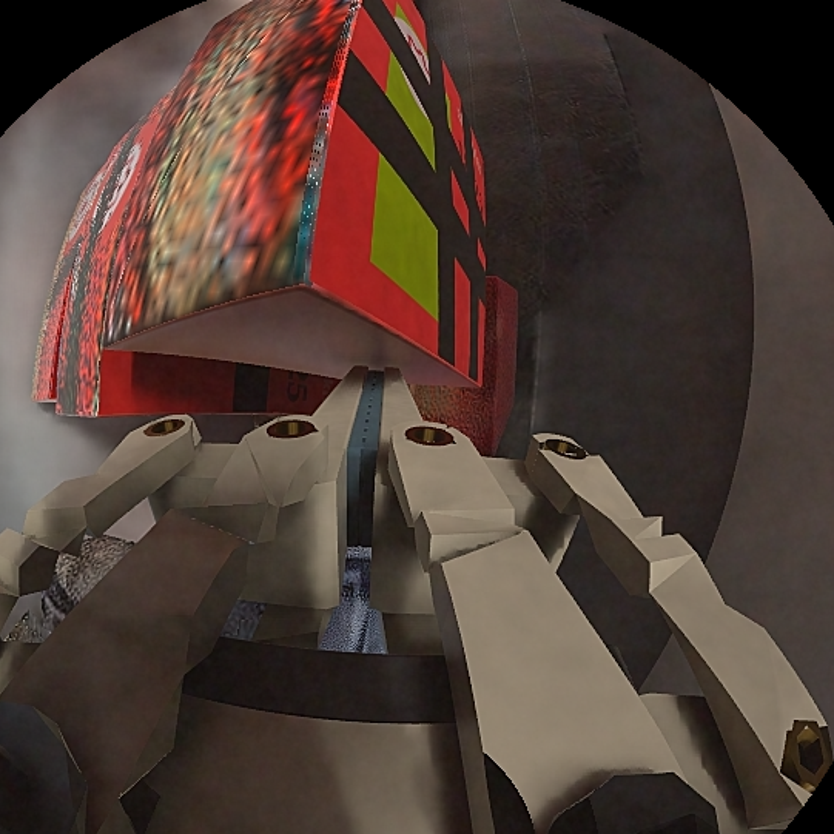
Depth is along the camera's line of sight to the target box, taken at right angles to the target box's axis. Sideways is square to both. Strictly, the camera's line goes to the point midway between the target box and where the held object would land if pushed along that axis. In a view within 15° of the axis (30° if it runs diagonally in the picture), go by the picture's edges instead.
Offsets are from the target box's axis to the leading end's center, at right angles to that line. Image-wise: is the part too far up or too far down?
Too far up

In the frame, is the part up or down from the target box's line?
It's up from the line in the frame.

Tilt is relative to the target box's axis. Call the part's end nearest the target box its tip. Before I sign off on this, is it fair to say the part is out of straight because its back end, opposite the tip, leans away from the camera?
Yes

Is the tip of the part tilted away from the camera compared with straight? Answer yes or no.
no

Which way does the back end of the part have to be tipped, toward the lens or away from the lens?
Toward the lens
